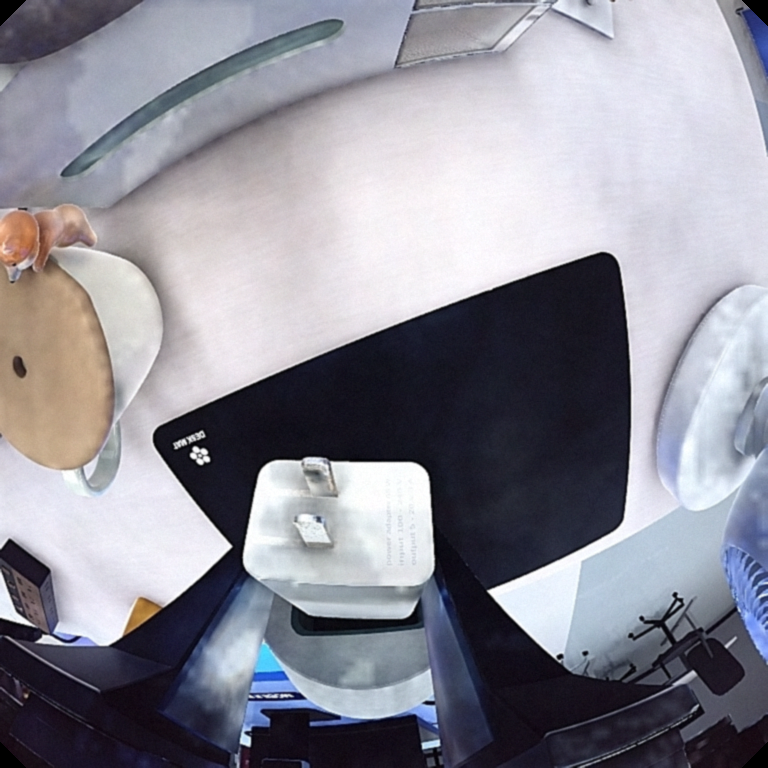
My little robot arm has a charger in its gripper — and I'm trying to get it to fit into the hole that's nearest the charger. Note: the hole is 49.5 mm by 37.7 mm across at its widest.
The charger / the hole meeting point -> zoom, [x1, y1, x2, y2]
[160, 270, 570, 680]
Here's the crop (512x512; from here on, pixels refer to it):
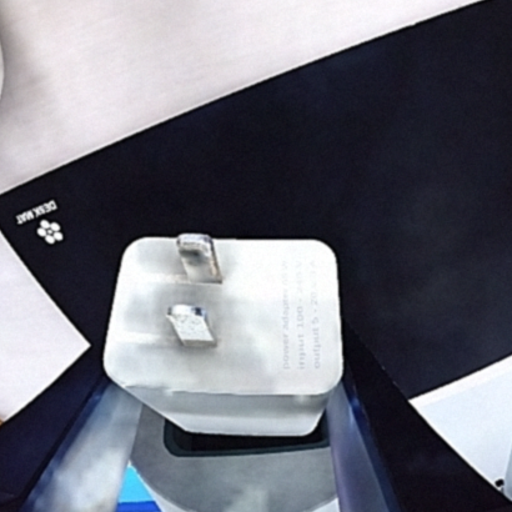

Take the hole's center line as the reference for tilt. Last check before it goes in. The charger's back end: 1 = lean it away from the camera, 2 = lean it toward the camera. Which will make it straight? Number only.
1

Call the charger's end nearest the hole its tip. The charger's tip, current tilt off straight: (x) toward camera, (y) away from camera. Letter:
y

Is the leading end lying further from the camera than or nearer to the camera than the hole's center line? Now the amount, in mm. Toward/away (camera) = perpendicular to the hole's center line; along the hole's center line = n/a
further, 0.2 mm

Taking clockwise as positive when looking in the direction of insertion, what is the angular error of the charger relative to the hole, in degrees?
6°

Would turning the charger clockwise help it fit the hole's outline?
No.
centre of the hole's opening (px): (250,399)
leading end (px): (247,387)
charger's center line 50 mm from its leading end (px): (231,338)
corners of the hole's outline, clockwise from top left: (178,359), (317,350), (336,440), (171,451)
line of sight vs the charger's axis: 13 degrees
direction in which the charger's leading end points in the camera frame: [0.01, 0.69, 0.73]
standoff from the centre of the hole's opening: 7.0 mm
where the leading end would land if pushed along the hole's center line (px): (249,399)
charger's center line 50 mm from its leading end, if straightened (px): (232,267)
